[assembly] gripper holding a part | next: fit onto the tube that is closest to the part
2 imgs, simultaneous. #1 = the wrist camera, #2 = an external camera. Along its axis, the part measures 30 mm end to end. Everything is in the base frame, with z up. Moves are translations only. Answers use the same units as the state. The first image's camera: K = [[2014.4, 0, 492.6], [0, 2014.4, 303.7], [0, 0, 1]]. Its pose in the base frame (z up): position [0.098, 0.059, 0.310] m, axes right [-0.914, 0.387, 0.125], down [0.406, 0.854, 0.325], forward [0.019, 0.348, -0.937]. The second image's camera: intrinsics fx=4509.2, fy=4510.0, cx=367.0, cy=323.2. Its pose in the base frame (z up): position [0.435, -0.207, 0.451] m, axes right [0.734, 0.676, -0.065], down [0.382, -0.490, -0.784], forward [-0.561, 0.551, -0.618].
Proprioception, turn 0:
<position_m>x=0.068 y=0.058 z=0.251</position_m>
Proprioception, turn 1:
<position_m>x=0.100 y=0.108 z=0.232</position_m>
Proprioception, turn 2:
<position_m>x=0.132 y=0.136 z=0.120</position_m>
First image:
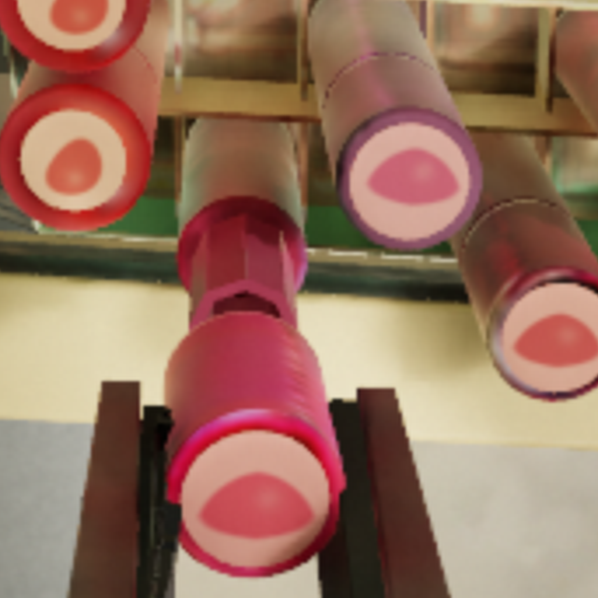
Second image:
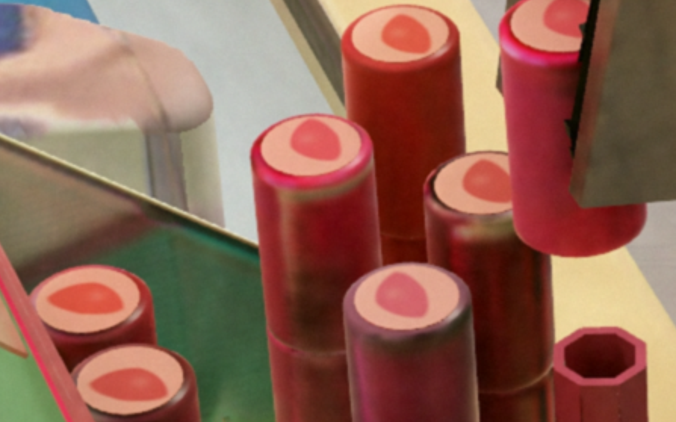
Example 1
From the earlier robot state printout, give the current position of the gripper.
x=0.132 y=0.136 z=0.120
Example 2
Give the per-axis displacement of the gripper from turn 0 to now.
x=0.064 y=0.078 z=-0.131
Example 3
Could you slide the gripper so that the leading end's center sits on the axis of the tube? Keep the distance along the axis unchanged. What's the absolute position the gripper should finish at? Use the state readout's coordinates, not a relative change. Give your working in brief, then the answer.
Now at x=0.132 y=0.136 z=0.120
Move by x=0.001 y=0.002 z=0.000
x: 0.132 + 0.001 = 0.133
y: 0.136 + 0.002 = 0.138
z: 0.120 + 0.000 = 0.120
Answer: x=0.133 y=0.138 z=0.120
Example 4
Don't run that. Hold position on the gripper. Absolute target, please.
x=0.132 y=0.136 z=0.120
